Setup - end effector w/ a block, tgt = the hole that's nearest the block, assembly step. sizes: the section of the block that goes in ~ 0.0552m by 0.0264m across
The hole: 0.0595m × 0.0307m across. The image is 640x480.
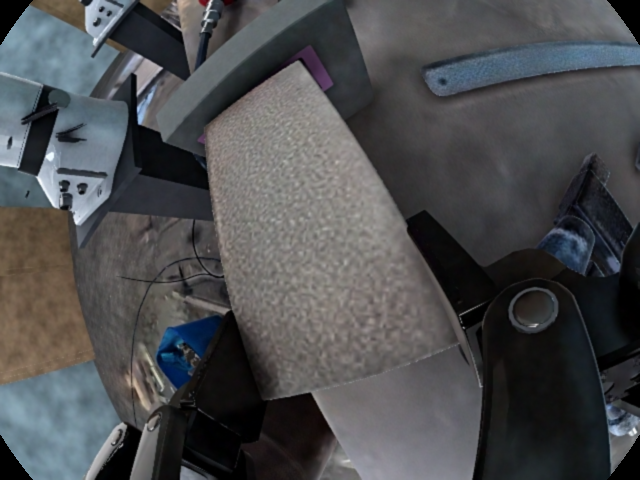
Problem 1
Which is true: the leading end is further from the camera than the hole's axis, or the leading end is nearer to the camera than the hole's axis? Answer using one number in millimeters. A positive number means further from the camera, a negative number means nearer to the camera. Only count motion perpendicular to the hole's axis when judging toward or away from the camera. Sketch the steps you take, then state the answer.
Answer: Leading end at (263, 109), hole at (268, 107)
Gap along the axis ≈ 8.9 mm
Pushed straight in, it lands at (256, 98)
Its miss has a component of 13.3 px nearer to the camera
Scale that way ≈ 1.25 px/mm
Offset = 13.3 / 1.25 = 10.6 mm
Answer: -10.6

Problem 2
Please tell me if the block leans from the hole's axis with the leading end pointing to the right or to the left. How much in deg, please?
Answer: Right, 9°

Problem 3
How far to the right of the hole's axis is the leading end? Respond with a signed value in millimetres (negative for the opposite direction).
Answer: -2.4

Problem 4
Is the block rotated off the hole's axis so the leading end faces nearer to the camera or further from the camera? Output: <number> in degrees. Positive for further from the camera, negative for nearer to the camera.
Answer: 14

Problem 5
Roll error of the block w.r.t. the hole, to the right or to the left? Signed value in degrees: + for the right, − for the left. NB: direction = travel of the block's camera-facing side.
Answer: 1
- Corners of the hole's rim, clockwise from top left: (209, 133), (301, 56), (322, 88), (243, 150)
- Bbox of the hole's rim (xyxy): [209, 56, 322, 150]
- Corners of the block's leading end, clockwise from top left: (203, 127), (299, 58), (324, 96), (237, 153)
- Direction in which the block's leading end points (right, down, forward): [-0.31, -0.87, 0.39]
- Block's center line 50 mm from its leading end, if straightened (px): (316, 189)
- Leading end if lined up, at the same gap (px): (275, 117)
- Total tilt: 17°
